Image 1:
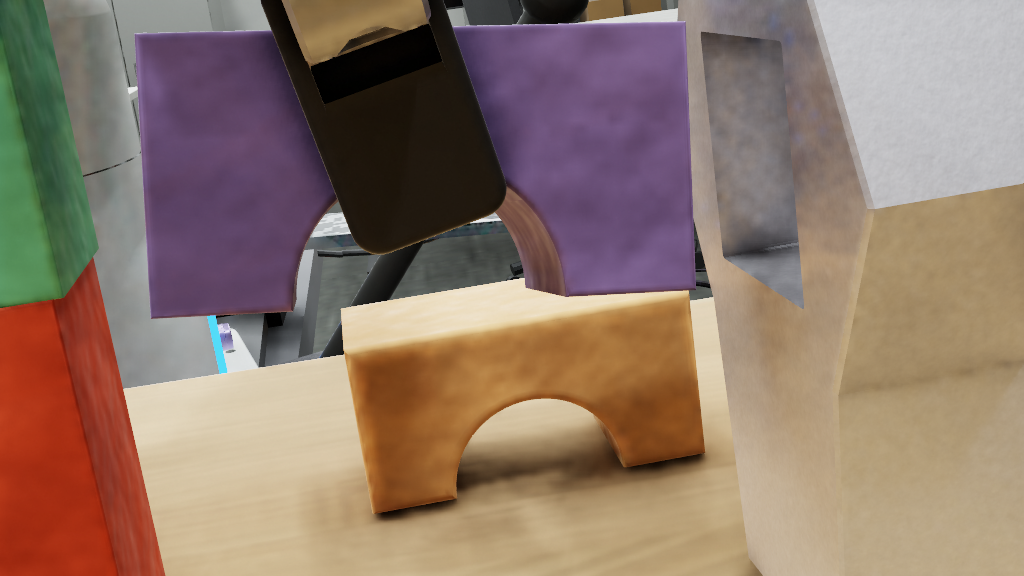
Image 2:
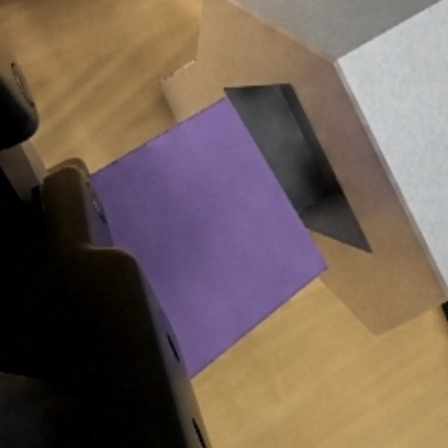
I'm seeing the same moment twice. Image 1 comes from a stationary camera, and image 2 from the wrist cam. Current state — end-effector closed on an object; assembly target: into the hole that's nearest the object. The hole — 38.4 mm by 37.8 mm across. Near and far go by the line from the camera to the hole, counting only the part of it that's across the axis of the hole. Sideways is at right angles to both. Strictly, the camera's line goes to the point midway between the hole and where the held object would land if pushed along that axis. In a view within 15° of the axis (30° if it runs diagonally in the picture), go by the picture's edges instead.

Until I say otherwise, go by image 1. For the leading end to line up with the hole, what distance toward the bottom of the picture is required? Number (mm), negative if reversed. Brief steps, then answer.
Leading end at (658, 163), hole at (748, 161)
Gap along the axis ≈ 14.0 mm
Pushed straight in, it lands at (745, 149)
Its miss has a component of 12.8 px toward the top of the picture
Scale that way ≈ 6.52 px/mm
Offset = 12.8 / 6.52 = 2.0 mm
Final answer: 2.0
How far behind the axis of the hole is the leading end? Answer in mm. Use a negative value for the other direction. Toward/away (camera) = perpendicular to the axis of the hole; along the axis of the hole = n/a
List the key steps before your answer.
Image 1: leading end at (658, 163), hole at (748, 161)
Image 2: leading end at (239, 189), hole at (288, 160)
Let g be the gap along the axis, d the offset away from image 1's camera, and s the offset downward in image 1
s ≈ -2.0 mm
In image 1 it looks 13.5 mm out along the axis: 0.95 g + 0.3 d = 13.5
In image 2 it looks -0.3 mm across the axis (down is positive): -0.99 d - 0.12 s = -0.3
Solving: g = 14.0 mm, d = 0.5 mm
Final answer: 0.5
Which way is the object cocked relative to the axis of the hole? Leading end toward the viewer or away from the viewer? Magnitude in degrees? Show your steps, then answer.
If it were straight, the object would be seen about 76° from end-on
It's seen about 75° from end-on
Its rear end leans 76 - 75 = 1° toward the viewer, so its leading end points away from the viewer
Final answer: away, 1°
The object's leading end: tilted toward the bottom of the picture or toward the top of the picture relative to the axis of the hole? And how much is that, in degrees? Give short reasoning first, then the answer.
Leading end at (658, 163)
50 mm back along its center line: (328, 176)
If it were straight, that would be at (332, 217)
The difference has a component of 41.0 px toward the top of the picture
At about 6.8 px/mm, that's 41.0 / 6.8 = 6.0 mm
Its rear end leans asin(6.0 / 50) = 7° that way, so its leading end points toward the bottom of the picture
Final answer: down, 7°
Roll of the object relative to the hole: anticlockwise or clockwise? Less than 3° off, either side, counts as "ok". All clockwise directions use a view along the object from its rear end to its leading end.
anticlockwise
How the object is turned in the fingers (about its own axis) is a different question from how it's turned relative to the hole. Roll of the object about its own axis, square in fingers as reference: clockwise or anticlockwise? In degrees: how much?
anticlockwise, 14°
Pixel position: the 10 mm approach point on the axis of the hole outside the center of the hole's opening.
(686, 171)
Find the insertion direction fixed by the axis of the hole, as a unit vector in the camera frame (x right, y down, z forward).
[0.98, -0.17, 0.12]
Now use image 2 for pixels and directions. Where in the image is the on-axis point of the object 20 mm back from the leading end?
(162, 241)
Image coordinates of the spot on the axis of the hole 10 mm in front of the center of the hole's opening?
(252, 183)
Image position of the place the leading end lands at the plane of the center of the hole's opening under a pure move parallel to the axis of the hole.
(290, 158)
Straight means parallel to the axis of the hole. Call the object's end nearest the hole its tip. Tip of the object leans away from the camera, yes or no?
Yes
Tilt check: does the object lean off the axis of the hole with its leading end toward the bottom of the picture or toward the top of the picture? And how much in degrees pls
up, 2°
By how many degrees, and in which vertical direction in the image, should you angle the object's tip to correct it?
2° down
